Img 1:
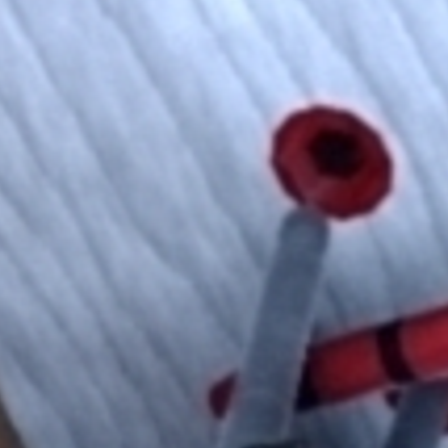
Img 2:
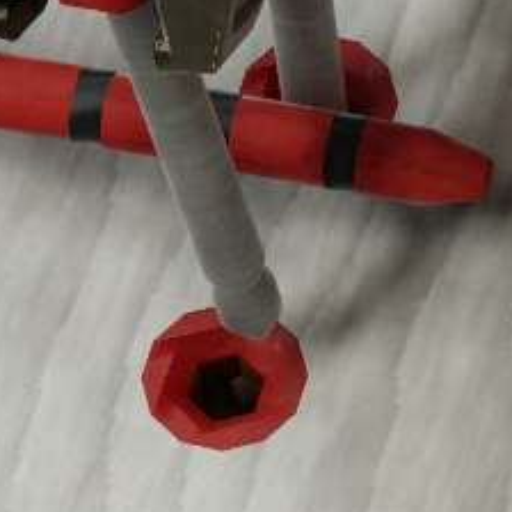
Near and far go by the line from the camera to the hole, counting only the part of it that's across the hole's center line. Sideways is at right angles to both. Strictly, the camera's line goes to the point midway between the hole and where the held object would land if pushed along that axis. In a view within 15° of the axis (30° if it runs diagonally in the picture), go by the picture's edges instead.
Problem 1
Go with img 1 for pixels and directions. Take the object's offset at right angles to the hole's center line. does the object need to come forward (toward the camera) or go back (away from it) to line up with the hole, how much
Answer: forward, 3 mm
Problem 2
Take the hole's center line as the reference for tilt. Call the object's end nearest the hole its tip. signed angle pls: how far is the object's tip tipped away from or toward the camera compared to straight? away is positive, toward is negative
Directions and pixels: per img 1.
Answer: +5°
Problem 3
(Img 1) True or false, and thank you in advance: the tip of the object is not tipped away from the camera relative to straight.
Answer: False
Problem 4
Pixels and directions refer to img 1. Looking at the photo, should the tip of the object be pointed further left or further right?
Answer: It should be pointed further right.
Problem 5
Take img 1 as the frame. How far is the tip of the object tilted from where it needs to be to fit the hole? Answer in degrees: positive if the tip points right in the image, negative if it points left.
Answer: -7°
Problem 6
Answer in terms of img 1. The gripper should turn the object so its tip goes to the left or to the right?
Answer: So the tip goes to the right.
